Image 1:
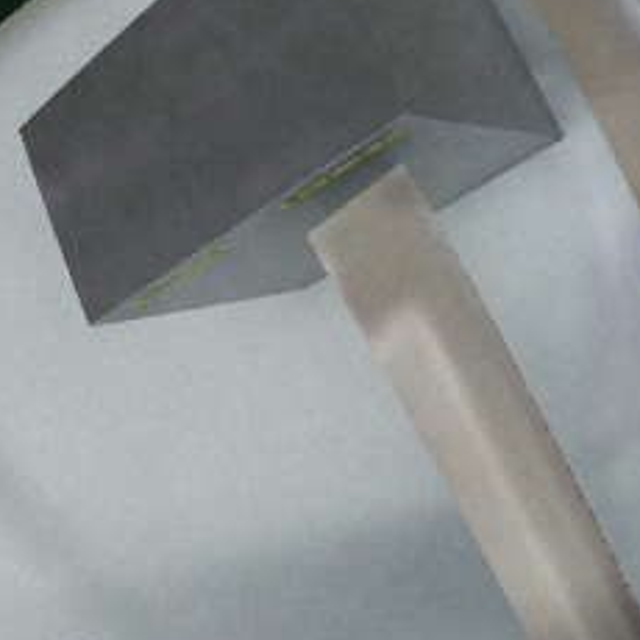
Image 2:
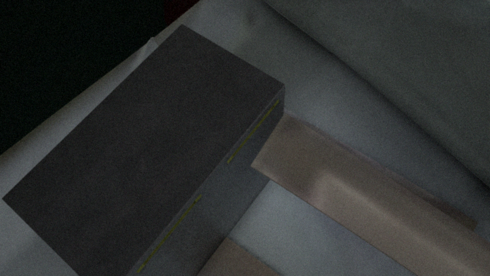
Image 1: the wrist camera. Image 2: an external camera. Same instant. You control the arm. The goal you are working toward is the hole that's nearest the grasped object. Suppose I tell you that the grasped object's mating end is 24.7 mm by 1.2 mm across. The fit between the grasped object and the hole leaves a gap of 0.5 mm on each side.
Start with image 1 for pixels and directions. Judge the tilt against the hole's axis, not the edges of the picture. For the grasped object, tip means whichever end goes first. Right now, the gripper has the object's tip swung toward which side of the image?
Left

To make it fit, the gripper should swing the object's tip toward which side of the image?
Right

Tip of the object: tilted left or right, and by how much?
Left by 5°

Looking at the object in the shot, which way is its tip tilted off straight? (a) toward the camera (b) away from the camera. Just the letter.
a

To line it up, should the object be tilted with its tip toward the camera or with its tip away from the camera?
Tilt it 2° with its tip away from the camera.
